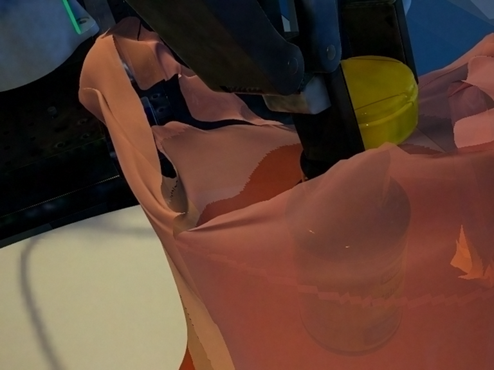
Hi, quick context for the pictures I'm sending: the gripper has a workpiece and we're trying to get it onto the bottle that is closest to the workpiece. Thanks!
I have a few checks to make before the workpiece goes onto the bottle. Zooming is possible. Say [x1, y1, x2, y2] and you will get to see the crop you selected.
[220, 20, 450, 250]
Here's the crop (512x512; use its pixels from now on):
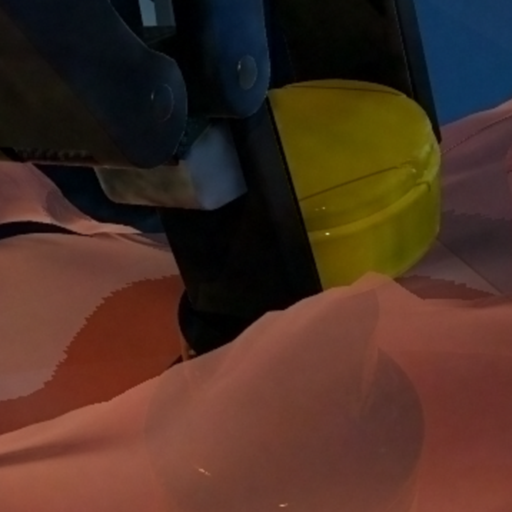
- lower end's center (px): (317, 226)
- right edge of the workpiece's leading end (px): (440, 210)
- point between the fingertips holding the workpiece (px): (322, 230)
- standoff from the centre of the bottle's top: 0.0047 m
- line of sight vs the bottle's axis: 46.7°
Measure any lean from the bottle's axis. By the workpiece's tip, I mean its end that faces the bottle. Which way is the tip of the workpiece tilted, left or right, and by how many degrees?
Right, 6.3 degrees
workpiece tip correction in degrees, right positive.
-6.3
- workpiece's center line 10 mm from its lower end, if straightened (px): (317, 178)
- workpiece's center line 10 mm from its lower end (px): (310, 177)
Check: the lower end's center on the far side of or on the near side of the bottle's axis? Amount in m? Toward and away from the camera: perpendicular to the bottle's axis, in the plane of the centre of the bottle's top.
0.0148 m to the far side
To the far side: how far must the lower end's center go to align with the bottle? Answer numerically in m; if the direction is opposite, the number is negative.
-0.0148
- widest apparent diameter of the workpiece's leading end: 242 px
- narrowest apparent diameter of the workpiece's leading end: 139 px
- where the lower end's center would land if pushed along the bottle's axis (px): (317, 247)
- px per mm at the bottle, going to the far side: 4.2
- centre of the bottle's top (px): (276, 308)
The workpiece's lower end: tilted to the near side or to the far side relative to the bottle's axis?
near side
